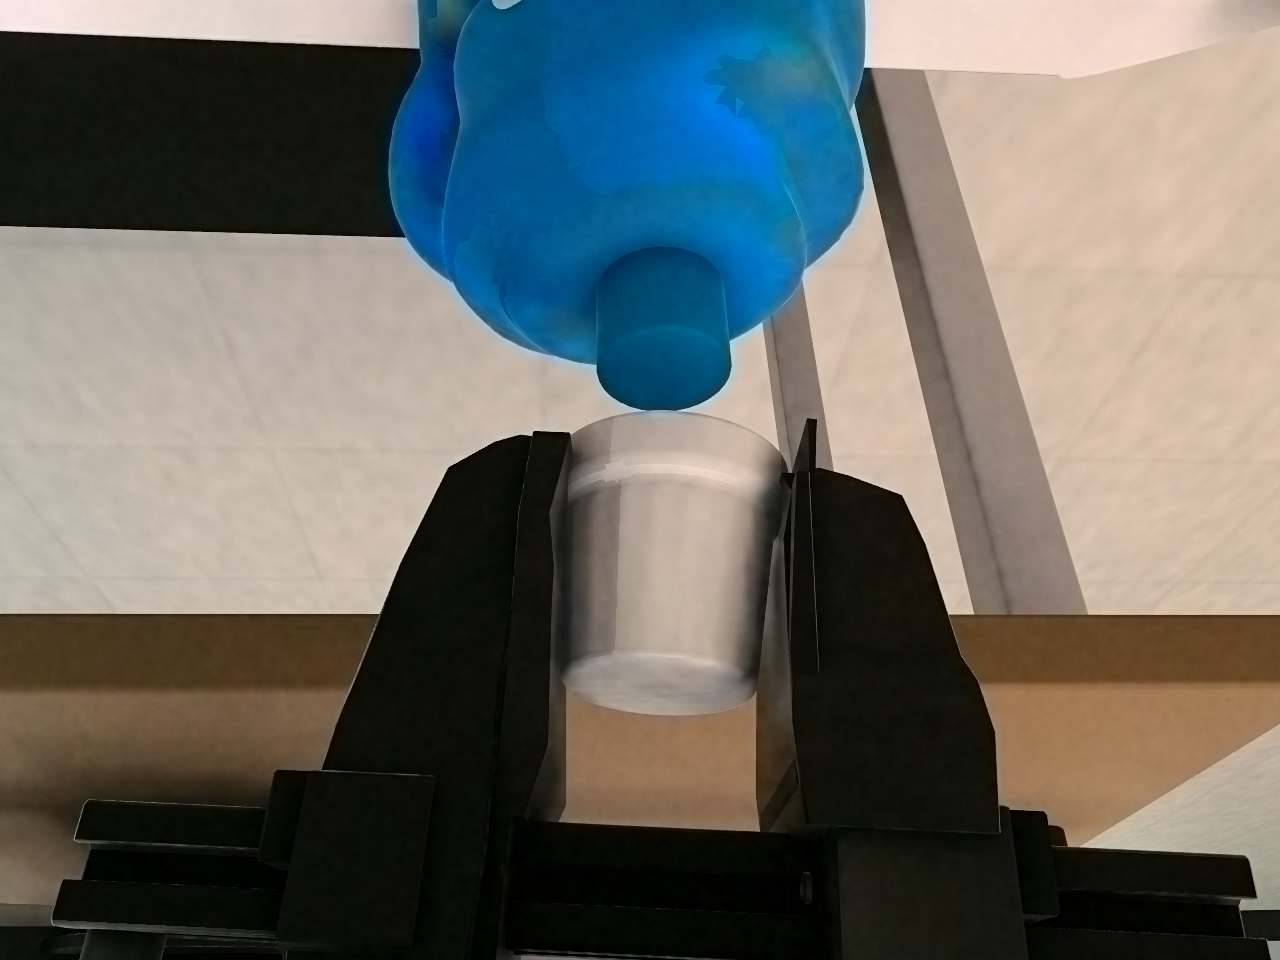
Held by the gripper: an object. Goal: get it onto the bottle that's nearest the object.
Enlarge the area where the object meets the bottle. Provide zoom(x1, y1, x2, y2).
zoom(410, 250, 970, 810)
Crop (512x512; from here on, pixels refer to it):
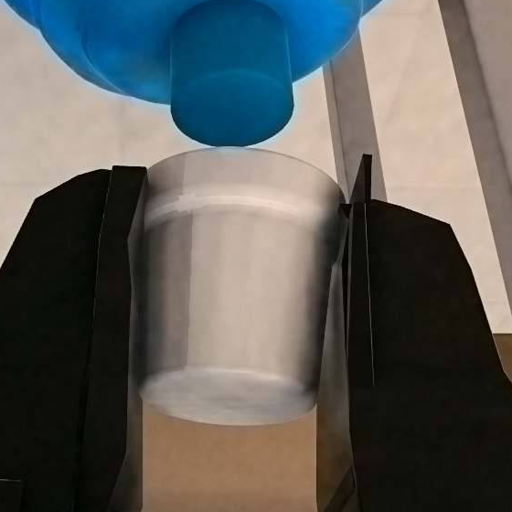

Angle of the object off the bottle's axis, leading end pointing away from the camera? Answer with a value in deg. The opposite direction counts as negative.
-5

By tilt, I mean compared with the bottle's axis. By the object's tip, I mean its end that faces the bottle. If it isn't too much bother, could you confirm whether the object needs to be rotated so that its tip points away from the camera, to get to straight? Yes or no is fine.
Yes

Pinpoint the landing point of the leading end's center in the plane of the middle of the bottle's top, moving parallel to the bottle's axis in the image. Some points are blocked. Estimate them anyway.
[233, 113]

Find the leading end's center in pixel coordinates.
[238, 201]

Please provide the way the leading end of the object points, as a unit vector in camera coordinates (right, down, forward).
[0.07, -0.88, 0.47]

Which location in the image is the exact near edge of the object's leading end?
[233, 143]

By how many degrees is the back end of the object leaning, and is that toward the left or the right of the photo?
6°, toward the left.

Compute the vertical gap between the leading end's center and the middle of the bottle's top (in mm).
13.3

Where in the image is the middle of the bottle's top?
[232, 112]

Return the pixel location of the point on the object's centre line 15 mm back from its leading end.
[231, 321]

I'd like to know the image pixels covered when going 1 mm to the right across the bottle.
8.1

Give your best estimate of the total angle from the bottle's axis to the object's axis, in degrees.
8
